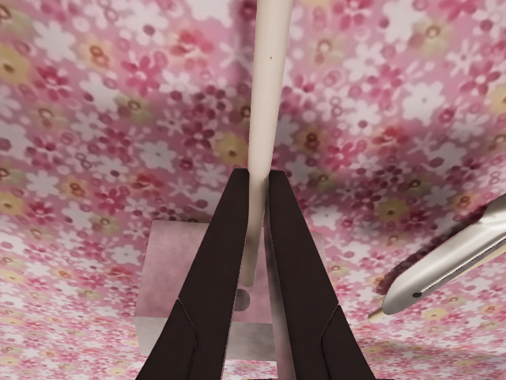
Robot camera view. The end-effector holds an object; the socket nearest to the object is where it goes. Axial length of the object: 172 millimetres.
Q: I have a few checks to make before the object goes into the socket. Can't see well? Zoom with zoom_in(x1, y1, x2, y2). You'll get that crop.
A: zoom_in(150, 210, 290, 350)
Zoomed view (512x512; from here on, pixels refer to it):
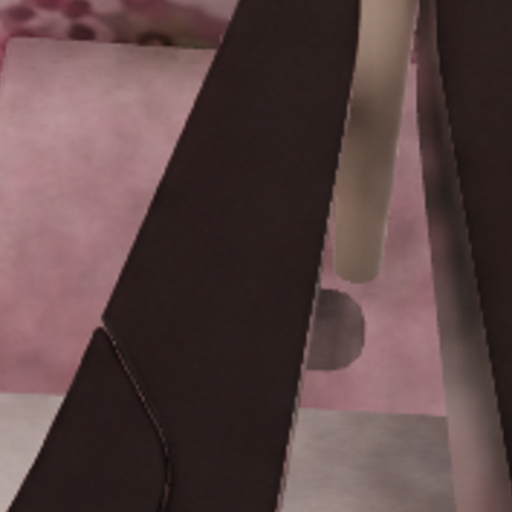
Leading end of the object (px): [357, 265]
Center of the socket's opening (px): [320, 328]
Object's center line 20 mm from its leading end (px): [369, 139]
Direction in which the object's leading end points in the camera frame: [-0.06, 0.67, 0.74]
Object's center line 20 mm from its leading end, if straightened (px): [382, 140]
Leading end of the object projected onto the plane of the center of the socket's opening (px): [337, 359]
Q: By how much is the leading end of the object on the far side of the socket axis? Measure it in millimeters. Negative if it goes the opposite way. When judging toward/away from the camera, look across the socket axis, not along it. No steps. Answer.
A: -2.9
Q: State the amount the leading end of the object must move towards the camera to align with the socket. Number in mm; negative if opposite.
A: -2.9
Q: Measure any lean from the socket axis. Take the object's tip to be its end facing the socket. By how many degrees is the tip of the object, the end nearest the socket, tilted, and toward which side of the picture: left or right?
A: 3° to the right
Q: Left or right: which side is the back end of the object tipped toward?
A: Left
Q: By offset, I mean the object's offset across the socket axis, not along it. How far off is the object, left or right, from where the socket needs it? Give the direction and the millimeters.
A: 2.3 mm right
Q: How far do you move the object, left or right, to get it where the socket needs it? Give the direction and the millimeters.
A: 2.3 mm left
